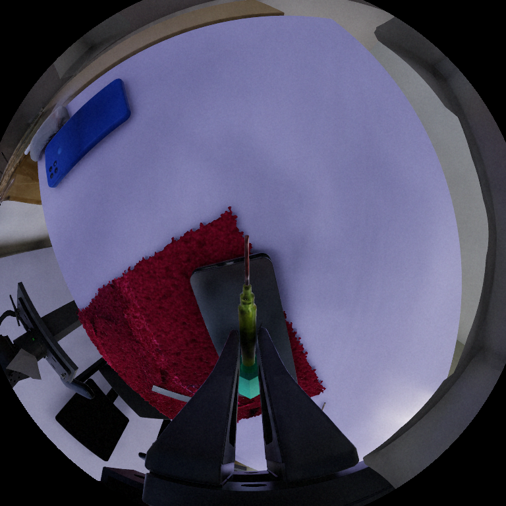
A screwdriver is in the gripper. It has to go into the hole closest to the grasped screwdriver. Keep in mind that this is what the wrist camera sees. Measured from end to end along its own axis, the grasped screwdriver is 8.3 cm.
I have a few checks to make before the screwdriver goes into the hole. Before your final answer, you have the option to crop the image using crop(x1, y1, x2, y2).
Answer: crop(200, 310, 300, 410)
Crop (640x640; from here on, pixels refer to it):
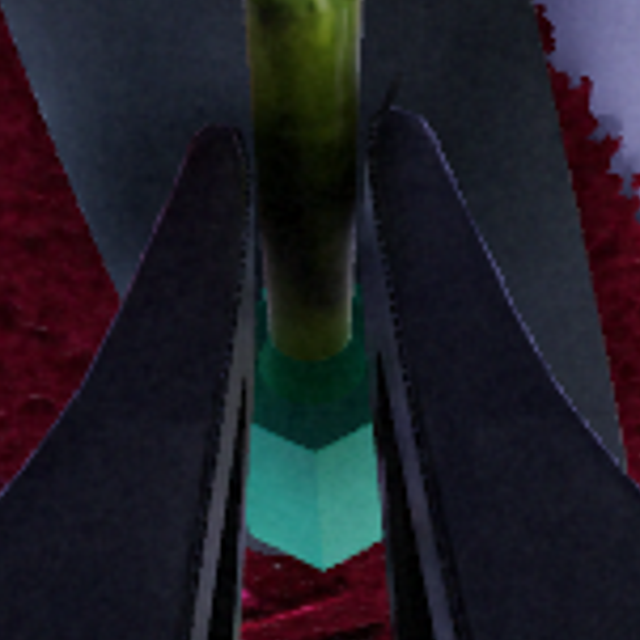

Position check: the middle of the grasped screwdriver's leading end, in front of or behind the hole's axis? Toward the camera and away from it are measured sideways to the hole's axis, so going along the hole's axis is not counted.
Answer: Behind

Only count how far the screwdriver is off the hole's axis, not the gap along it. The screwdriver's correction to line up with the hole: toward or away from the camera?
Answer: Toward

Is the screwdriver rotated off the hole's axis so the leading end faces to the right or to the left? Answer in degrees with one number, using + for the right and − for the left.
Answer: -1.2

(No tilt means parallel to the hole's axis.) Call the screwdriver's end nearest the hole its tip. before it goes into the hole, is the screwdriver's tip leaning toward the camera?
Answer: yes

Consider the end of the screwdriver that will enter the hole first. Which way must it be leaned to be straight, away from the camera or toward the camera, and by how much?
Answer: Away from the camera, 6.1°

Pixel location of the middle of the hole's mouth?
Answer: (312, 361)

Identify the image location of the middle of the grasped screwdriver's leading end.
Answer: (310, 331)

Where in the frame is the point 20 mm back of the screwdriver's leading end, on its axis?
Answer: (307, 210)

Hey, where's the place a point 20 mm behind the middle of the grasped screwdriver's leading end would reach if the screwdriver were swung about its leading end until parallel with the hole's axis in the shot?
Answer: (303, 229)

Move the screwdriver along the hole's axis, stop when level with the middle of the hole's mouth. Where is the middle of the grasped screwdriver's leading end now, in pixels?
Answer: (310, 341)

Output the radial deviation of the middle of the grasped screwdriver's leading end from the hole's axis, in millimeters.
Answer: 2.3
